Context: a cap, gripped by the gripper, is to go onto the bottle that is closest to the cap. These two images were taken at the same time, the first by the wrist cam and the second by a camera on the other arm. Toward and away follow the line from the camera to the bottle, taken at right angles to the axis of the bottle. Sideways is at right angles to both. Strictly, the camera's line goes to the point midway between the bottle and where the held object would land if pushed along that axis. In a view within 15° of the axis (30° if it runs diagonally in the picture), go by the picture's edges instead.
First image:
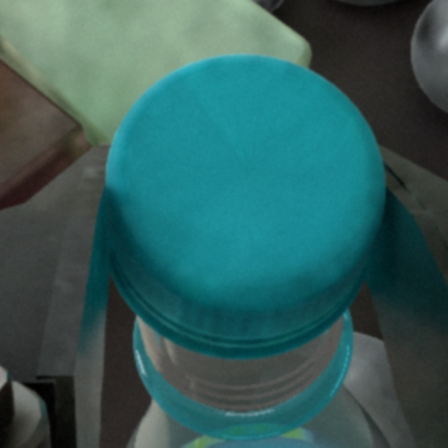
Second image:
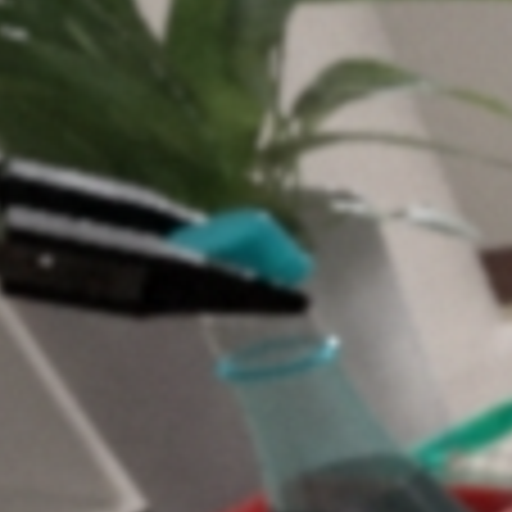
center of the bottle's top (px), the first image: (237, 275)
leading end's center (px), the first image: (237, 228)
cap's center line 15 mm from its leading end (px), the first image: (245, 179)
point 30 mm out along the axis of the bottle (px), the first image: (224, 121)
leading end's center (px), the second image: (254, 286)
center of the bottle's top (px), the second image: (252, 308)
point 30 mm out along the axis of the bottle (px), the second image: (199, 207)
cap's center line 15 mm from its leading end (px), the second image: (214, 241)
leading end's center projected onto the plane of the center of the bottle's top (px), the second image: (264, 306)
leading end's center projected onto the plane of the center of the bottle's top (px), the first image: (239, 254)
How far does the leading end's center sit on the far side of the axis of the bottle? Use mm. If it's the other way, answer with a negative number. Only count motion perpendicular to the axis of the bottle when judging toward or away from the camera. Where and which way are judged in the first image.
+2.9
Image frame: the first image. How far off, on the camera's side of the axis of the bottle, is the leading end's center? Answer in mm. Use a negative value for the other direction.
-2.9
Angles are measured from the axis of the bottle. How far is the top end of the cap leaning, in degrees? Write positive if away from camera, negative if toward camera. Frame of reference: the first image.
-13.2°
